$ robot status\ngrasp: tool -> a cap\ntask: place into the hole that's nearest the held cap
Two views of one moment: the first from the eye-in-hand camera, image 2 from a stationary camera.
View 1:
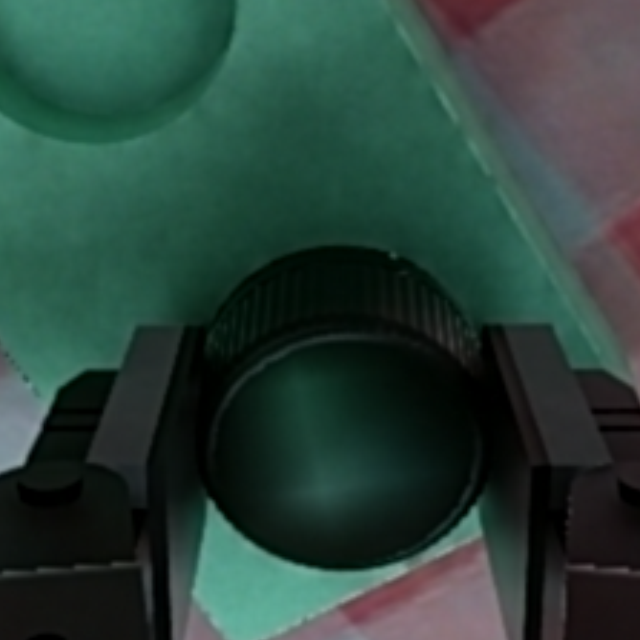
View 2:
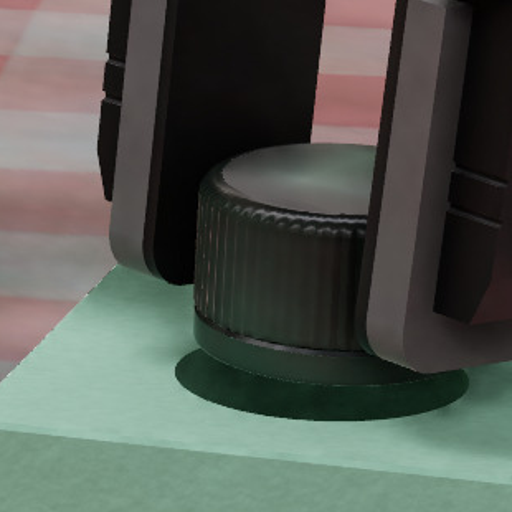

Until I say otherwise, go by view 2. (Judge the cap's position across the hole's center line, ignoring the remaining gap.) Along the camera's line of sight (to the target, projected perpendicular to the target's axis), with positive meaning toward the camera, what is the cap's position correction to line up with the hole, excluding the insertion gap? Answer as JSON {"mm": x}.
{"mm": 1.1}

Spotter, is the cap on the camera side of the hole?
No

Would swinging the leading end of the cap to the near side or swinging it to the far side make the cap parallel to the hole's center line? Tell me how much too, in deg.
Near side, 1°

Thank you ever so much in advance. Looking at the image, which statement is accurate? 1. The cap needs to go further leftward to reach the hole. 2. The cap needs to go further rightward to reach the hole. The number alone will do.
1

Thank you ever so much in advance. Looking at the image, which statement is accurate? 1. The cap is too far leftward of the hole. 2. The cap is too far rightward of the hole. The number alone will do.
2

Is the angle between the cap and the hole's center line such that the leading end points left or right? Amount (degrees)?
0°

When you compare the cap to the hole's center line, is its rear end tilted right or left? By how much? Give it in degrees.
0°
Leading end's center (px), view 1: x=342, y=374
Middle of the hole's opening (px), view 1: x=341, y=373
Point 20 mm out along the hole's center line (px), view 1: x=338, y=464
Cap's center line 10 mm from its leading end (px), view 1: x=343, y=419
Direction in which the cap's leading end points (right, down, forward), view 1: [0.05, -0.45, 0.89]
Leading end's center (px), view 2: x=336, y=340
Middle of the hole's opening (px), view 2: x=322, y=375
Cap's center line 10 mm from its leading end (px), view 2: x=340, y=248
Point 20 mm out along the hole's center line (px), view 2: x=329, y=189
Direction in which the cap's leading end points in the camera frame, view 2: [-0.05, 0.94, 0.33]
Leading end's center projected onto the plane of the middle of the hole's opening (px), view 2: x=335, y=373
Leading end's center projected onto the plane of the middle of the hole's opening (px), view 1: x=343, y=359
